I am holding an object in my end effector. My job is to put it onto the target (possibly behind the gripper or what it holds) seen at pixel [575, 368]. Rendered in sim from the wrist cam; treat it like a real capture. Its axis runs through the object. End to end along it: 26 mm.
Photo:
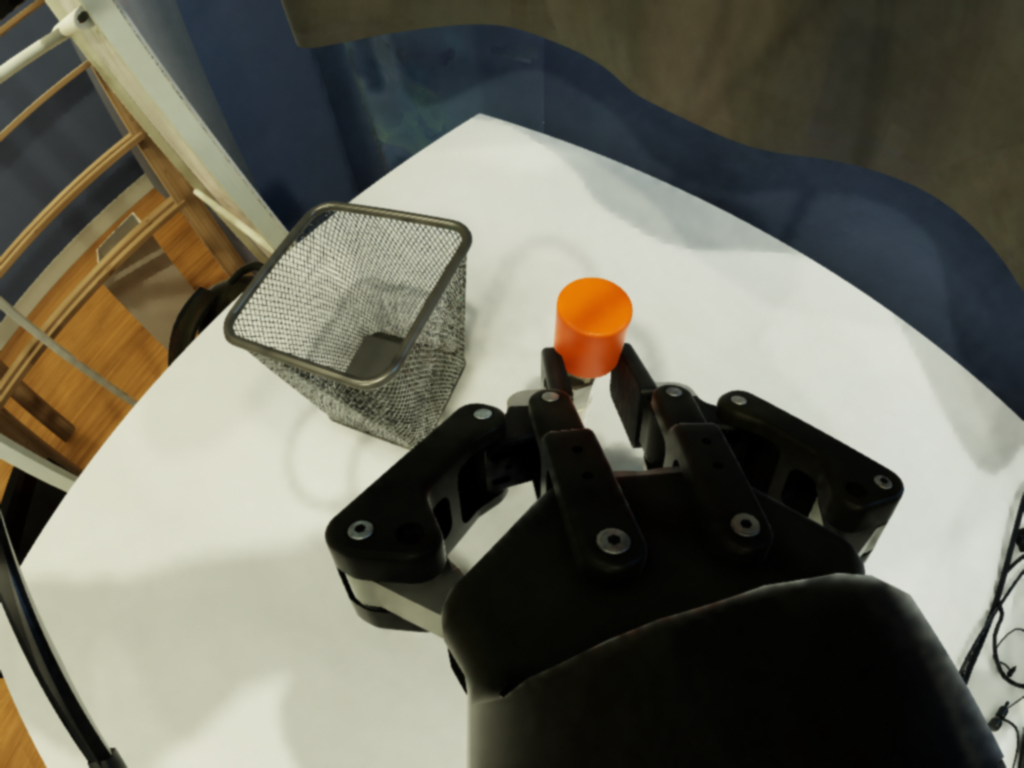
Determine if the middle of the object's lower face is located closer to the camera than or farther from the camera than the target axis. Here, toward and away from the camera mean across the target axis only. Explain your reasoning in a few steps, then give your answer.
Lower end at (586, 350), target at (575, 368)
Gap along the axis ≈ 17.9 mm
Pushed straight on, it lands at (582, 375)
Its miss has a component of 5.2 px closer to the camera
Scale that way ≈ 2.18 px/mm
Offset = 5.2 / 2.18 = 2.4 mm
Final answer: Closer
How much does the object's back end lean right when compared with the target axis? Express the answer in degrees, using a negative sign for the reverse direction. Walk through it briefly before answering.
Lower end at (586, 350)
20 mm back along its center line: (593, 316)
If it were straight, that would be at (593, 317)
The difference has a component of 0.3 px left
At about 3.06 px/mm, that's 0.3 / 3.06 = 0.1 mm
Its back end leans asin(0.1 / 20) = 0° that way
Final answer: 0
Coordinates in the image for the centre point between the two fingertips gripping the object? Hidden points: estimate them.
(585, 367)
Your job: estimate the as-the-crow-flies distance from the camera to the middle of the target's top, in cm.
18.7 cm
